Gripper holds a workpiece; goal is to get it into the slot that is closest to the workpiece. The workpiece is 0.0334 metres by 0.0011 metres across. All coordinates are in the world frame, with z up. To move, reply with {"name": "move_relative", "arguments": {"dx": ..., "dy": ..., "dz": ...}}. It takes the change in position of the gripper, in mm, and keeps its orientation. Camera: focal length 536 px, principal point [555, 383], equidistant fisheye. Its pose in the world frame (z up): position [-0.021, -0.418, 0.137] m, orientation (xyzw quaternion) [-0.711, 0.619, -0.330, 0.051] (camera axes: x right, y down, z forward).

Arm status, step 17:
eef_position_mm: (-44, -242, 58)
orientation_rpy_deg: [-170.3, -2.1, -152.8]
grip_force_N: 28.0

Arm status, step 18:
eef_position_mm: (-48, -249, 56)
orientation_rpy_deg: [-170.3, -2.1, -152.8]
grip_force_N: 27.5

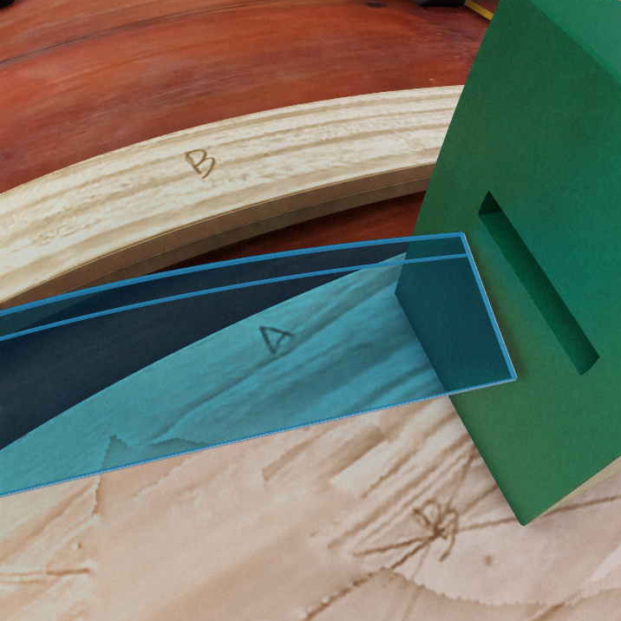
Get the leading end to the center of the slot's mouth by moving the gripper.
{"name": "move_relative", "arguments": {"dx": -2, "dy": -5, "dz": 11}}

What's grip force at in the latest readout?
27.5 N

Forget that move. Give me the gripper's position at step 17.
(-44, -242, 58)

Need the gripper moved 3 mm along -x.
{"name": "move_relative", "arguments": {"dx": -3, "dy": 0, "dz": 0}}
